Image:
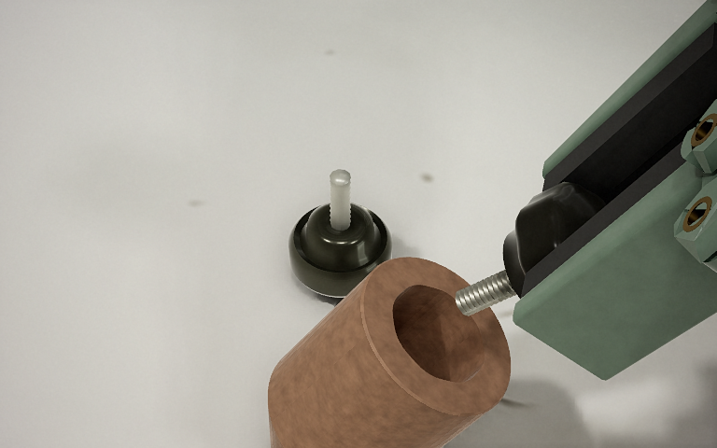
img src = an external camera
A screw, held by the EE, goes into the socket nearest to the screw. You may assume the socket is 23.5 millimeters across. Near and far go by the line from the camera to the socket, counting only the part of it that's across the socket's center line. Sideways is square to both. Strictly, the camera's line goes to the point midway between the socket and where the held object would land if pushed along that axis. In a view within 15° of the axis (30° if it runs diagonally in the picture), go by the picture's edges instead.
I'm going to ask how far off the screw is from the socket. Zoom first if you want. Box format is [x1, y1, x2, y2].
[280, 178, 550, 448]
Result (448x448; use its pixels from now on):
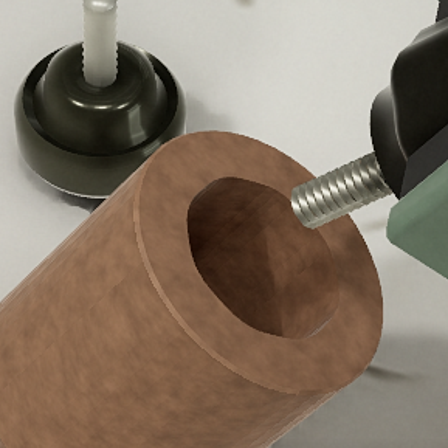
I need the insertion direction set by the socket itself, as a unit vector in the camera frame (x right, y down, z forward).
[-0.53, 0.54, 0.65]
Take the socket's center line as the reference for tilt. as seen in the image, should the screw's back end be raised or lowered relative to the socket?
it should be raised.
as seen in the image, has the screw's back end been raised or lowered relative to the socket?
it's been lowered.
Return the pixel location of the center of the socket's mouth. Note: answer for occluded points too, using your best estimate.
[264, 256]
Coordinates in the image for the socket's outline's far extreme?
[308, 217]
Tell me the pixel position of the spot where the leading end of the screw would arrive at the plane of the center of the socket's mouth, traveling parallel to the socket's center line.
[248, 257]
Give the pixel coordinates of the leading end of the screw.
[305, 207]
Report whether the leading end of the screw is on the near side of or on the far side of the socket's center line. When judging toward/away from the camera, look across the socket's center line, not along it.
near side
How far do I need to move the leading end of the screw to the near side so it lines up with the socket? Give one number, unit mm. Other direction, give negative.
-2
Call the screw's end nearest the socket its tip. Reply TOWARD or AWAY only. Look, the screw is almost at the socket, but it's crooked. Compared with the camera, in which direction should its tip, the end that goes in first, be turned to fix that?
AWAY
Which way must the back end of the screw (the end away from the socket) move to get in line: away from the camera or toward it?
Toward it
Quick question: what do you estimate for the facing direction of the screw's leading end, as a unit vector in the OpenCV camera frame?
[-0.72, 0.38, 0.58]
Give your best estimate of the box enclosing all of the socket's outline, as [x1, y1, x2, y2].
[187, 177, 338, 338]
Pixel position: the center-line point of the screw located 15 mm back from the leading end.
[402, 163]
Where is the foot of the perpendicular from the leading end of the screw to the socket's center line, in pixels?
[321, 206]
